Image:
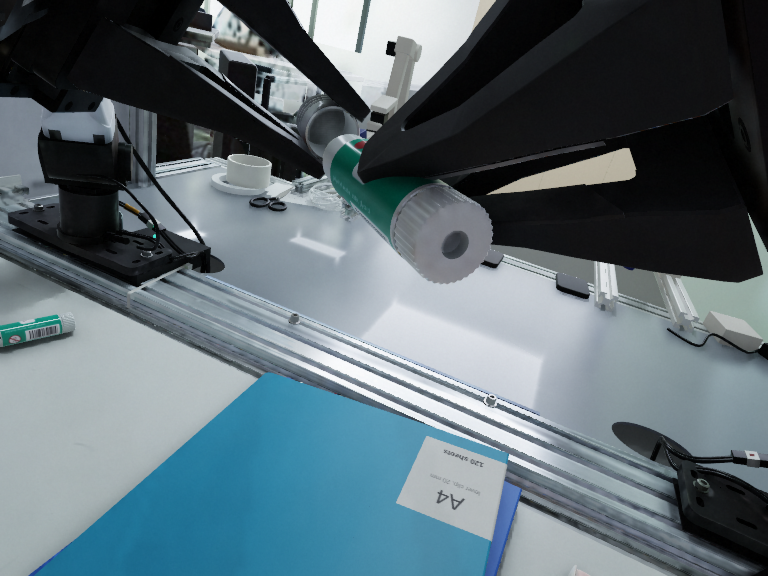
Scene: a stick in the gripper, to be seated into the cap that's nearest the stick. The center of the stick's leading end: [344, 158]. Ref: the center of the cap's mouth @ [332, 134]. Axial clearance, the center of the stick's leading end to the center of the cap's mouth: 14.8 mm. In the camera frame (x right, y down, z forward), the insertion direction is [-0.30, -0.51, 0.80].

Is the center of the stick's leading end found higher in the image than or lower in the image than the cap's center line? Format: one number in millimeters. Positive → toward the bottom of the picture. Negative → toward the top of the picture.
4
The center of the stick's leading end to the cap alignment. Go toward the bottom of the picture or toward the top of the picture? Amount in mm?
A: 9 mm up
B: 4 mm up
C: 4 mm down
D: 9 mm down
B
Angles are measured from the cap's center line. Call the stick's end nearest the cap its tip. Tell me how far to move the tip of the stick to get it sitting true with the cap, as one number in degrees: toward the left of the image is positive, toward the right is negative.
-4.4°
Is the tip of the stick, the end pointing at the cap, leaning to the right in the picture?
No
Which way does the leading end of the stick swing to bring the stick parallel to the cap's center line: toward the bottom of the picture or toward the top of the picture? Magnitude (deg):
3.4 degrees up
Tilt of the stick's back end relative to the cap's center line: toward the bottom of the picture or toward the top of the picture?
up
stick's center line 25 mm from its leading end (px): [370, 179]
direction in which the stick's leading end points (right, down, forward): [-0.37, -0.45, 0.81]
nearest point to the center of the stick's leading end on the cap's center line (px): [342, 146]
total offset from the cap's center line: 4 mm
